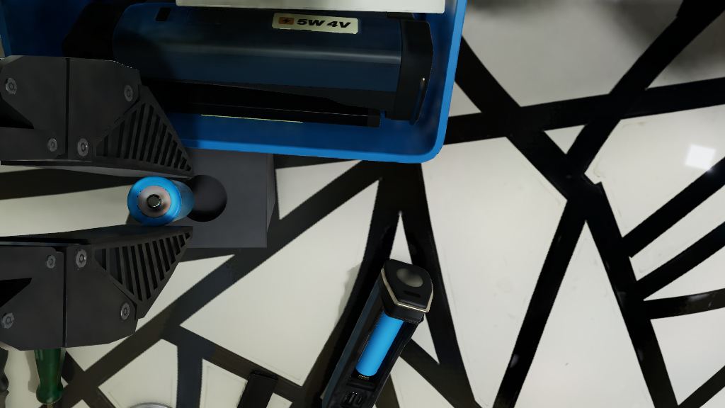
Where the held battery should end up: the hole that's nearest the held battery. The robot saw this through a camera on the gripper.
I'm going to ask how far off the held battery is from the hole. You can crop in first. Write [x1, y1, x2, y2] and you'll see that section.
[60, 100, 240, 280]
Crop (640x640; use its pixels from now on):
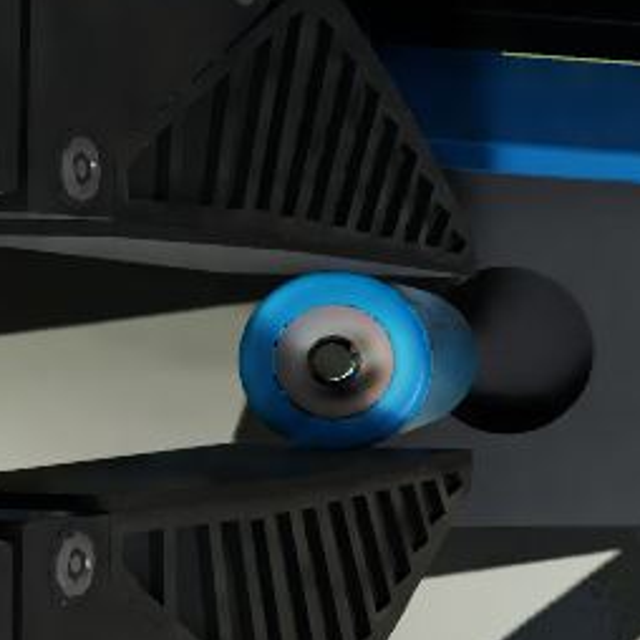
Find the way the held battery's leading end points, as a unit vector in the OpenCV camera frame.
[-0.23, -0.01, 0.97]
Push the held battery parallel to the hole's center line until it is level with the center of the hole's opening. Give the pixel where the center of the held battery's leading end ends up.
[417, 350]
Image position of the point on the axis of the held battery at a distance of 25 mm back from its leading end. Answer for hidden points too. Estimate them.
[383, 358]
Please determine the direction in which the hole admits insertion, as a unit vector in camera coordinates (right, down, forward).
[-0.21, -0.08, 0.97]
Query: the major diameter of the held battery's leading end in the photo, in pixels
145
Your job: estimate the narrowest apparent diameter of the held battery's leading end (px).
137
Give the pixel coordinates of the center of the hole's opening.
[506, 350]
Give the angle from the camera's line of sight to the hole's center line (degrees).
6
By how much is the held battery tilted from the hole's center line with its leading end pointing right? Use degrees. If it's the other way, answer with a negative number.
-1
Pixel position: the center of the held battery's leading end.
[406, 357]
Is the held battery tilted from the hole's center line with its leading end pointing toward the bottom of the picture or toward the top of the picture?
Down
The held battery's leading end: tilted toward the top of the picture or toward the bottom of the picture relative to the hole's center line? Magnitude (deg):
4° down
